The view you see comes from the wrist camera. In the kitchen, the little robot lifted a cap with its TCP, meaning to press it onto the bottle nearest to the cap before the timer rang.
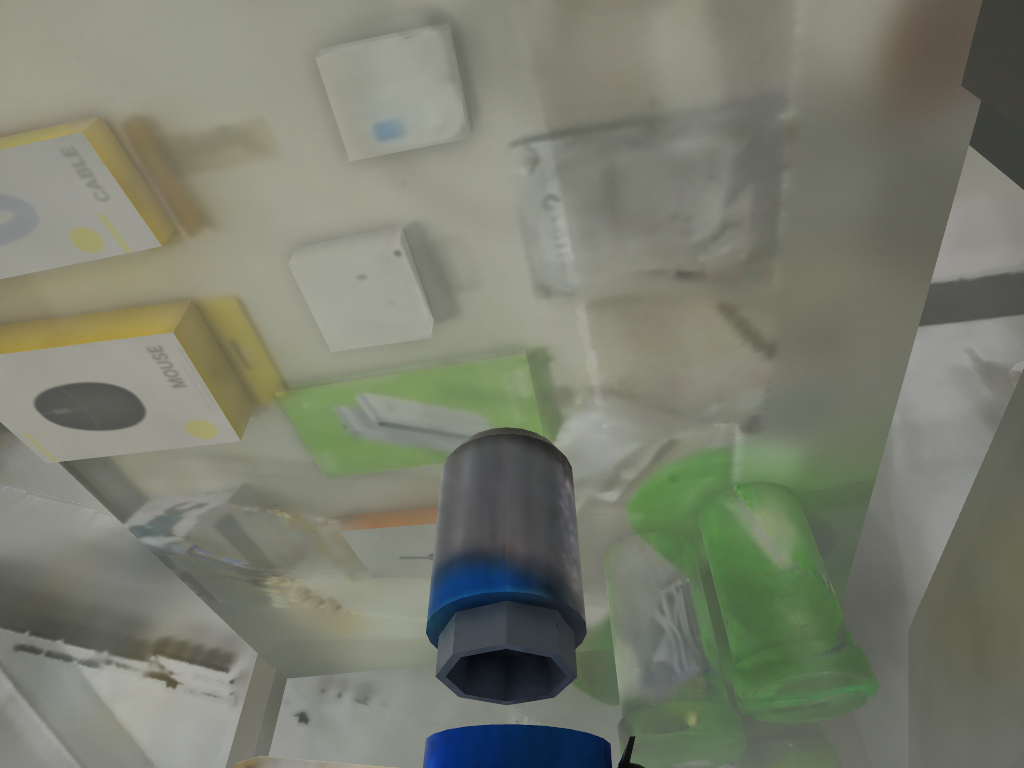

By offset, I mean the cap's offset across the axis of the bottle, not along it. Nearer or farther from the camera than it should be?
farther

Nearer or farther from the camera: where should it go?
nearer

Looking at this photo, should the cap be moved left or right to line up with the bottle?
It should be moved left.

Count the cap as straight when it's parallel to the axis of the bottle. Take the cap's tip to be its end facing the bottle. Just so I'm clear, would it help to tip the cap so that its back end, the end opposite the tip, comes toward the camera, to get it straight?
Yes

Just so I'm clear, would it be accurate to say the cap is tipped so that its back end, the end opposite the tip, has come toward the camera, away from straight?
No
